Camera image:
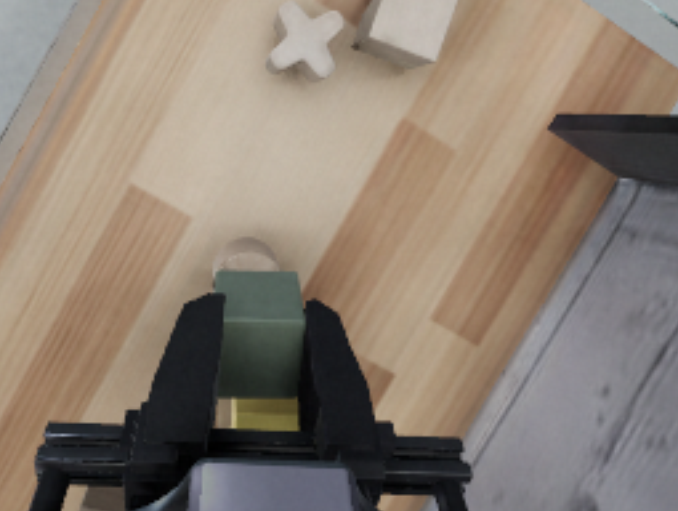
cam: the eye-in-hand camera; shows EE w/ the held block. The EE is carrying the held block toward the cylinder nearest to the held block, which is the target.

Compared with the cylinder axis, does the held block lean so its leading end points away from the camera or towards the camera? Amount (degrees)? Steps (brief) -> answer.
Leading end at (255, 306)
20 mm back along its center line: (256, 345)
If it were straight, that would be at (260, 328)
The difference has a component of 16.8 px away from the camera
At about 3.22 px/mm, that's 16.8 / 3.22 = 5.2 mm
Its back end leans asin(5.2 / 20) = 15° that way, so its leading end points towards the camera
Answer: towards, 15 deg
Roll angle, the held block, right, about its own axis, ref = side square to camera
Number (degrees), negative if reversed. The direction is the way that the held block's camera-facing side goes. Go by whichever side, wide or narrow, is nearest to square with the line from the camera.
4
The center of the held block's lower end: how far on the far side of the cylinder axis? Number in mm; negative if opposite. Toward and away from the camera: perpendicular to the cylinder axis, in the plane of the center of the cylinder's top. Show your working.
Leading end at (255, 306), cylinder at (248, 288)
Gap along the axis ≈ 31.7 mm
Pushed straight on, it lands at (250, 280)
Its miss has a component of 7.7 px towards the camera
Scale that way ≈ 2.5 px/mm
Offset = 7.7 / 2.5 = 3.1 mm
Answer: -3.1
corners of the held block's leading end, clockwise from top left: (215, 268), (298, 270), (292, 342), (214, 340)
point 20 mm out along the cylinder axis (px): (252, 304)
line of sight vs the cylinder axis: 17 deg
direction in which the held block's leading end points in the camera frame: [-0.05, -0.40, 0.92]
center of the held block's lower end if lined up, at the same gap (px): (254, 315)
